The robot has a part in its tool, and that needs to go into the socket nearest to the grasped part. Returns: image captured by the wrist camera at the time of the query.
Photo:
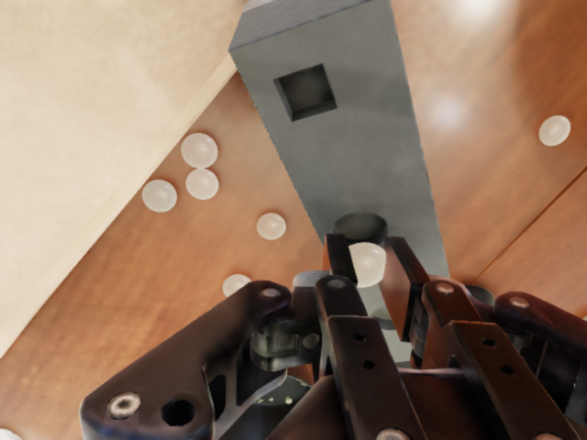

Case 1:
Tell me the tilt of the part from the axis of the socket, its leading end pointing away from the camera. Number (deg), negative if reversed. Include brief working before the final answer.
If it were straight, the part would be seen about 49° from end-on
It's seen about 44° from end-on
Its tail end leans 49 - 44 = 5° closer to the camera, so its leading end points farther from the camera
So: 5
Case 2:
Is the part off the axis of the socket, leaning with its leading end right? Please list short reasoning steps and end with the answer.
Leading end at (361, 257)
10 mm back along its center line: (364, 276)
If it were straight, that would be at (362, 278)
The difference has a component of 2.3 px right
At about 2.78 px/mm, that's 2.3 / 2.78 = 0.8 mm
Its tail end leans asin(0.8 / 10) = 5° that way, so its leading end points left
So: No
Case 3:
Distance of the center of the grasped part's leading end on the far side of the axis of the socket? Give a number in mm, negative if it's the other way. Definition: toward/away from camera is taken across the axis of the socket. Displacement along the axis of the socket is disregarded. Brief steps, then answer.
Leading end at (361, 257), socket at (359, 231)
Gap along the axis ≈ 12.0 mm
Pushed straight in, it lands at (359, 234)
Its miss has a component of 2.9 px farther from the camera
Scale that way ≈ 1.73 px/mm
Offset = 2.9 / 1.73 = 1.7 mm
So: 1.7
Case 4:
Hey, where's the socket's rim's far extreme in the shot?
(360, 250)
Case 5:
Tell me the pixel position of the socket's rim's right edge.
(388, 230)
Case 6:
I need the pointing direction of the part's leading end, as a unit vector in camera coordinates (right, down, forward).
[-0.01, -0.62, 0.79]
